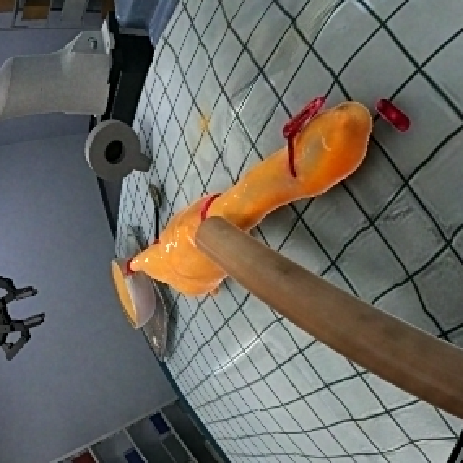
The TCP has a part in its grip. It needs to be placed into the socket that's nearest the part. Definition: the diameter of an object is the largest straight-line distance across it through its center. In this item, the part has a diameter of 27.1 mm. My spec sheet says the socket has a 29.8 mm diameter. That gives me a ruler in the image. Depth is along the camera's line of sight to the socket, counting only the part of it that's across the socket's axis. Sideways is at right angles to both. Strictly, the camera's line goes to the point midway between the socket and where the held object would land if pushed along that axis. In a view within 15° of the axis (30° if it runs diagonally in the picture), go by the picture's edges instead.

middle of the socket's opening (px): (115, 152)
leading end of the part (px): (211, 234)
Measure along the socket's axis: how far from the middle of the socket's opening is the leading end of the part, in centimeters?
Unclear at this size: probably 24.20 to 28.80 cm. A closer look would help.
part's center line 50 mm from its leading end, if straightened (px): (258, 269)
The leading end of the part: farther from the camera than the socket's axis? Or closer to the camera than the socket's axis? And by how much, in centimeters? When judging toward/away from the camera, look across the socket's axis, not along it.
Can't tell exactly from this view: somewhere between 0.40 cm closer and 0.60 cm farther. I'd look again from closer, or from another side.
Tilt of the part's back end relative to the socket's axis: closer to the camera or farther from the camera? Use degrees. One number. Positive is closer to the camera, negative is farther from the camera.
-1
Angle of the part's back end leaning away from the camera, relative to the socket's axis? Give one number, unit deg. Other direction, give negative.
1
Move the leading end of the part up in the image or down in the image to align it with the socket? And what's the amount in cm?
up, 0.03 cm
